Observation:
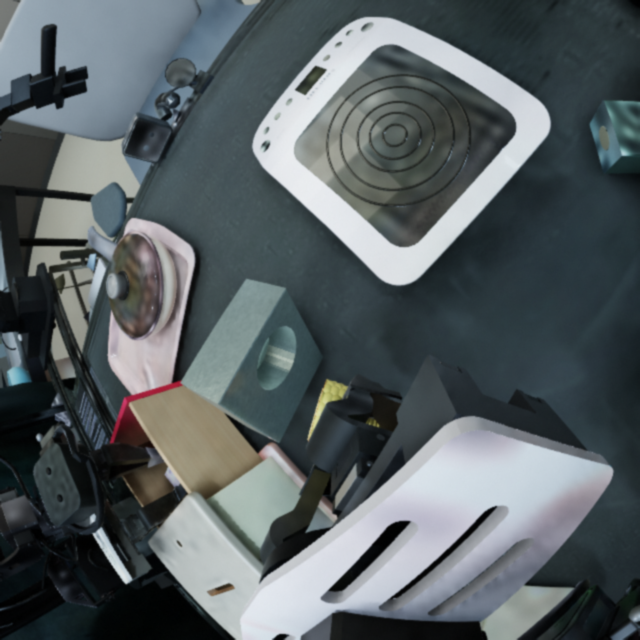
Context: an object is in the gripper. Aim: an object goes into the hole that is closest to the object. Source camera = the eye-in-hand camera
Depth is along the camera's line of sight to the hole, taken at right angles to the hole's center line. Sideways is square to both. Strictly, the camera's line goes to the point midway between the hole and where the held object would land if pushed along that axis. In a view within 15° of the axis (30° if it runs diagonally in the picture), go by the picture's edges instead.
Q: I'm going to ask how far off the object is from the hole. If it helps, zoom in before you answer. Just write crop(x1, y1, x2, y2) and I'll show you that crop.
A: crop(130, 280, 340, 490)
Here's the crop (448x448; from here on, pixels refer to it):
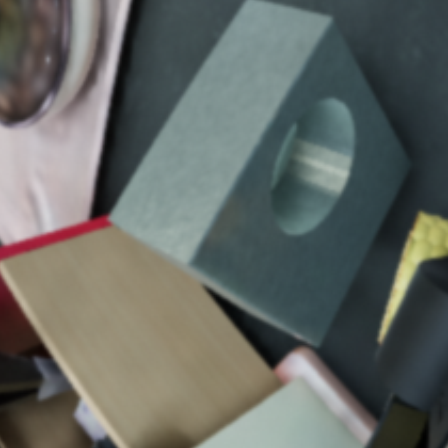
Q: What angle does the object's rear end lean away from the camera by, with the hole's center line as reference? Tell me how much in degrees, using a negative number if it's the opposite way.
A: 20
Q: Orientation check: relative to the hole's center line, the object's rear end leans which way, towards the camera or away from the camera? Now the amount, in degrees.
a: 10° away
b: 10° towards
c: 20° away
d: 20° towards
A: c
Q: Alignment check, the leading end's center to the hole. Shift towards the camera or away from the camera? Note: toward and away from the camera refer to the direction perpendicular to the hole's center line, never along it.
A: away
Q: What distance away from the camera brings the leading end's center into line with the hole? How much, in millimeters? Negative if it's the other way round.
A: 13.6
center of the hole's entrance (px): (315, 167)
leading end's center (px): (394, 286)
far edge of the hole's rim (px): (345, 183)
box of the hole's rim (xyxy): [271, 98, 354, 234]
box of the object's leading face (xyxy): [372, 210, 416, 360]
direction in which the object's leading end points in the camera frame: [-0.96, -0.26, 0.08]
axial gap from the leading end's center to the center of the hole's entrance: 40.4 mm
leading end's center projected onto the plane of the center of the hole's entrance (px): (263, 230)
